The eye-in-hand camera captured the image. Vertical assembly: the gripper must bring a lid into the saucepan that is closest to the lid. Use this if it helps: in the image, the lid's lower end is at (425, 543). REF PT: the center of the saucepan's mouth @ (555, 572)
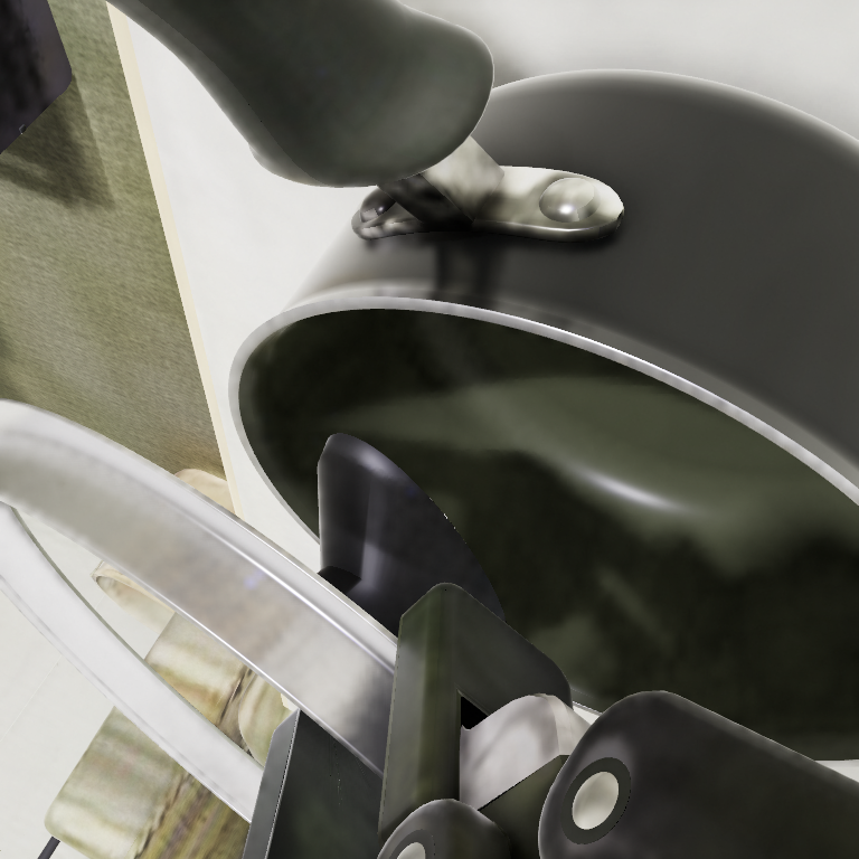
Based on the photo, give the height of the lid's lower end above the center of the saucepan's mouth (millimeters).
5.4
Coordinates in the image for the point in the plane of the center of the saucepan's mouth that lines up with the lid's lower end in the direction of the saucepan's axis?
(437, 521)
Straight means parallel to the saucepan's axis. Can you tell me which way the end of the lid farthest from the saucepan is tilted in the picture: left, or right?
Left
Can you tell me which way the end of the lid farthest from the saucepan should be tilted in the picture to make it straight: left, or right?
Right
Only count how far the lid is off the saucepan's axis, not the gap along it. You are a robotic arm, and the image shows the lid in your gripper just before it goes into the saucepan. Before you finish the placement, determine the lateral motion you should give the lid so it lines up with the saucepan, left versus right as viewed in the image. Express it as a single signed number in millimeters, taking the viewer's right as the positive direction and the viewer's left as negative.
+25.3 mm
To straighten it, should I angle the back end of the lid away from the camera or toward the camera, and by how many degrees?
Away from the camera, 2 degrees
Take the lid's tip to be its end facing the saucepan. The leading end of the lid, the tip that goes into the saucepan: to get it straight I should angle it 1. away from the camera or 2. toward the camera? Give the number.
2
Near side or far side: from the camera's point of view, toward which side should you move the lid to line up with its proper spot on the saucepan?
Near side
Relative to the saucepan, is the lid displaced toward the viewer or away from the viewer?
Away from the viewer
